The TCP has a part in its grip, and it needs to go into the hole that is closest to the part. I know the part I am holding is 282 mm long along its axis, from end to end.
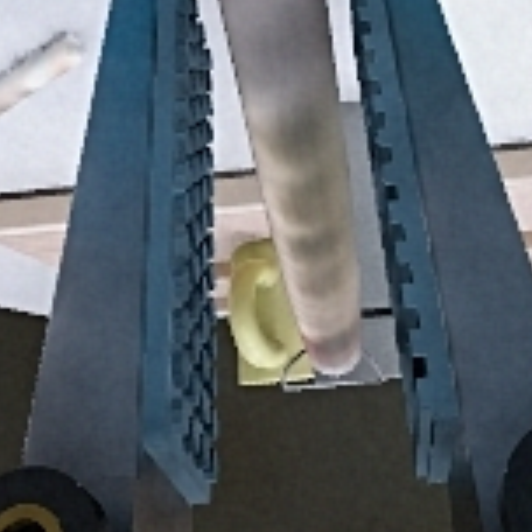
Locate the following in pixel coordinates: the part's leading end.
(334, 384)
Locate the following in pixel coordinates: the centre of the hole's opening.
(385, 312)
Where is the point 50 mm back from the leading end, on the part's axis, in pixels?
(327, 349)
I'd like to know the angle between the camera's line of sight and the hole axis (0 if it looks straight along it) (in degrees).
6°
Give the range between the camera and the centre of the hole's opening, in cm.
32.8 cm
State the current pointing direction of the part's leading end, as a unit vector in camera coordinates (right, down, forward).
[0.08, 0.50, 0.86]
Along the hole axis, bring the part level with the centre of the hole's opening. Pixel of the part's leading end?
(334, 384)
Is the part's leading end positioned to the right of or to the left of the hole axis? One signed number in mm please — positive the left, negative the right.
19
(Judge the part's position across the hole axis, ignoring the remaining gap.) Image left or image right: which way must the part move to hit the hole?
Image right
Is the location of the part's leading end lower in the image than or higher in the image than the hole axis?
Lower
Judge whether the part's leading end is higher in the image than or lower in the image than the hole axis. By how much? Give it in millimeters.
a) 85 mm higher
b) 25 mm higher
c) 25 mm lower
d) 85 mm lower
c
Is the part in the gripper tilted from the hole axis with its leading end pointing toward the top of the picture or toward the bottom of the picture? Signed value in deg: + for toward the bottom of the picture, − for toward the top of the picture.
12
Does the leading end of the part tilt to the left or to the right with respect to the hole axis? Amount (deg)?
Right, 3°
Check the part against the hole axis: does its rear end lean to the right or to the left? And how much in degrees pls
Left, 3°
